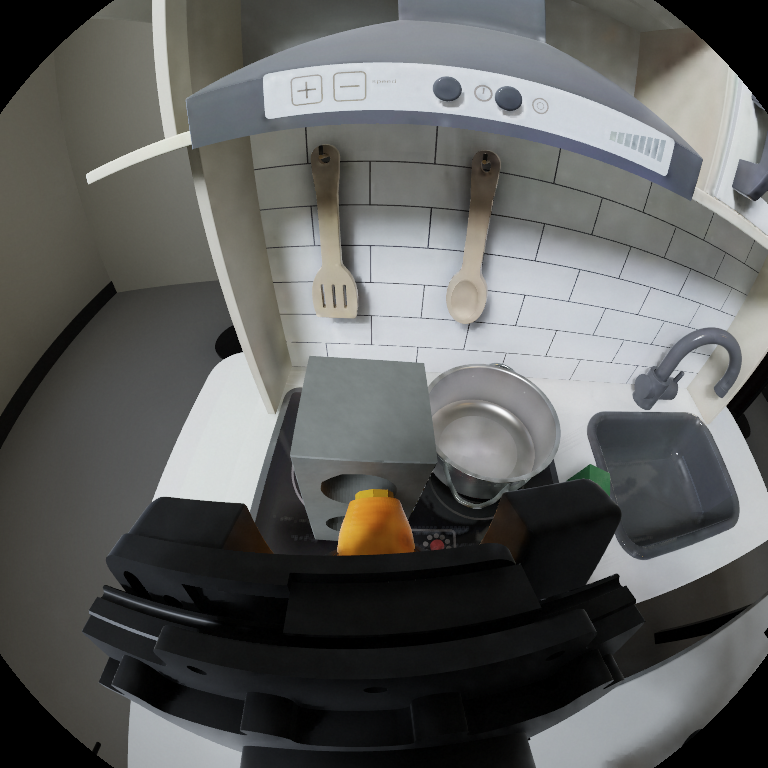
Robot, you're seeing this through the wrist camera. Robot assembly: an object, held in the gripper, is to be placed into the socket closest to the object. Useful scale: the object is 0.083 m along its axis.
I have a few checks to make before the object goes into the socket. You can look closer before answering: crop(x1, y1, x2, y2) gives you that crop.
crop(300, 420, 470, 590)
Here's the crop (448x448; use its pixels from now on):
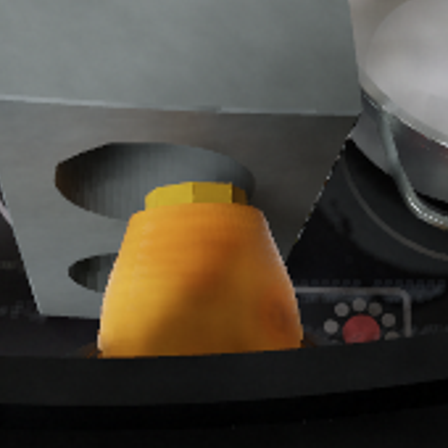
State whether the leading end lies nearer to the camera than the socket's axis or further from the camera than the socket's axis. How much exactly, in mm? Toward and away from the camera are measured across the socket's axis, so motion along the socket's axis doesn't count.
Nearer, 0.7 mm
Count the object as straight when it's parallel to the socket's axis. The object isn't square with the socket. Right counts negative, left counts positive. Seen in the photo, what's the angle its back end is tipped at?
-1.7°
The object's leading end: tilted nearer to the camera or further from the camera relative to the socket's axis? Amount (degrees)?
Nearer, 8.5°
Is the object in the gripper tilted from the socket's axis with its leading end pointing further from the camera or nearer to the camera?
Nearer
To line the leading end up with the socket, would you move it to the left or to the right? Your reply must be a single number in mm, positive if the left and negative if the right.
7.9
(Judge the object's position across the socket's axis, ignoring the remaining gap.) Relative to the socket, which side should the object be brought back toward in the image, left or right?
Left
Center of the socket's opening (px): [153, 186]
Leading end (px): [195, 194]
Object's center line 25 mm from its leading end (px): [199, 324]
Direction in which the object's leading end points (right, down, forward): [-0.04, -0.83, 0.56]
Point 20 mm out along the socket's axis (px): [151, 286]
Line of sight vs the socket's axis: 66.2°
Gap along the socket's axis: 1.7 mm
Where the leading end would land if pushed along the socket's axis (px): [195, 185]
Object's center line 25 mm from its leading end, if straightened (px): [196, 321]
